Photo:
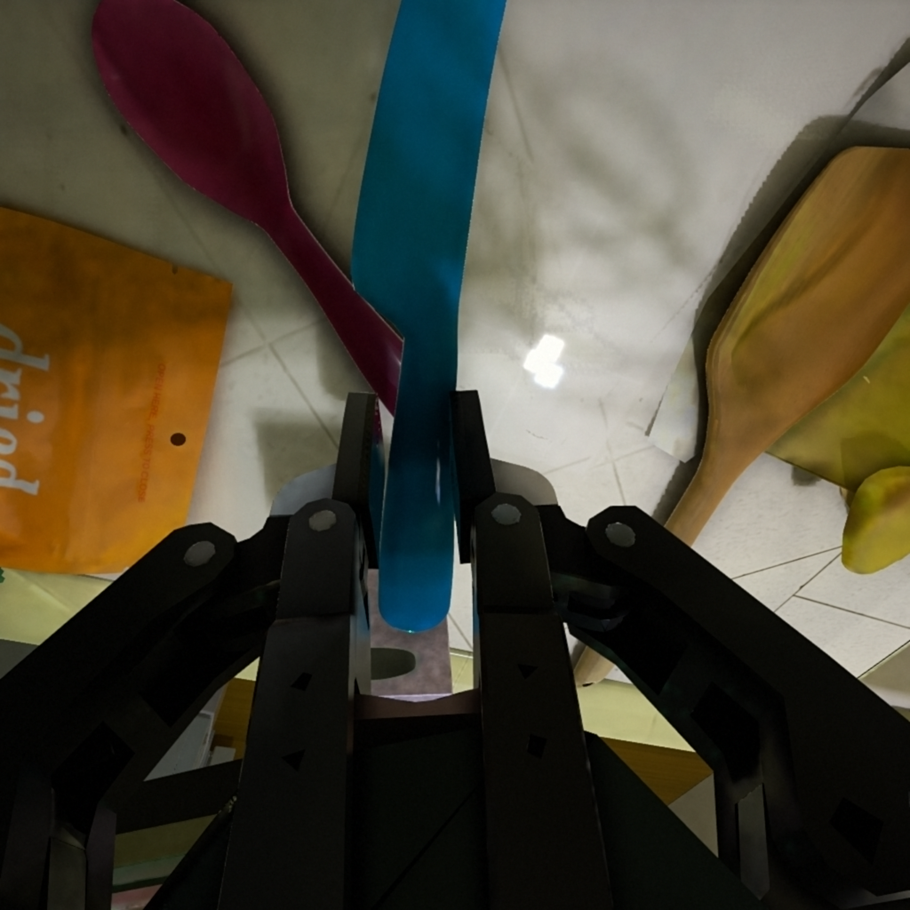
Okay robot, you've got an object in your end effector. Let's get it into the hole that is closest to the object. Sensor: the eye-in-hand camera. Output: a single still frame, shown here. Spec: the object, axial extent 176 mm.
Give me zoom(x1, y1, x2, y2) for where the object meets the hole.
zoom(210, 410, 550, 750)
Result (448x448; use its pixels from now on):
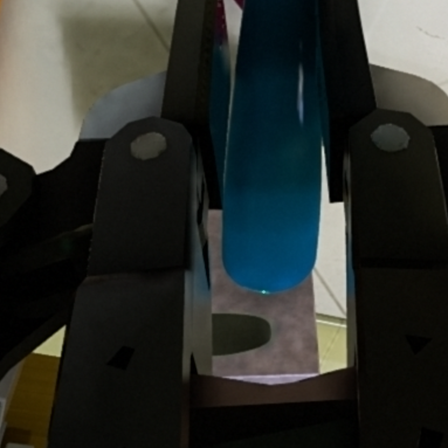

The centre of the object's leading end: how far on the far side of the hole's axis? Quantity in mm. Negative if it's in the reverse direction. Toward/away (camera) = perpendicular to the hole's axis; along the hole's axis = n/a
4.0

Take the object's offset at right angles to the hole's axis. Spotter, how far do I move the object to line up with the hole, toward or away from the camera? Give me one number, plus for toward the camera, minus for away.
+4.0 mm

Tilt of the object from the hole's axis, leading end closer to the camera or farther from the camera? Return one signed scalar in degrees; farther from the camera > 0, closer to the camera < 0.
-4

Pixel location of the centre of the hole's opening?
(217, 333)

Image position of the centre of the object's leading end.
(268, 287)

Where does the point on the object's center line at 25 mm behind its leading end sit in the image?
(272, 213)

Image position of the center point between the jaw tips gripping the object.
(272, 16)

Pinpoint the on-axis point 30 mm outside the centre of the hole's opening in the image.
(215, 256)

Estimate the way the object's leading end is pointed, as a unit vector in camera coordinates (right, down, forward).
[-0.08, 0.85, 0.52]

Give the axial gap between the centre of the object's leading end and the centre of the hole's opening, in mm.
12.7

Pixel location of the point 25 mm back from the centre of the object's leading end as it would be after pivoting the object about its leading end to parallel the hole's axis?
(271, 218)

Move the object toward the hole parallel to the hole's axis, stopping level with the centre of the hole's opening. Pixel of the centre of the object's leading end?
(267, 318)
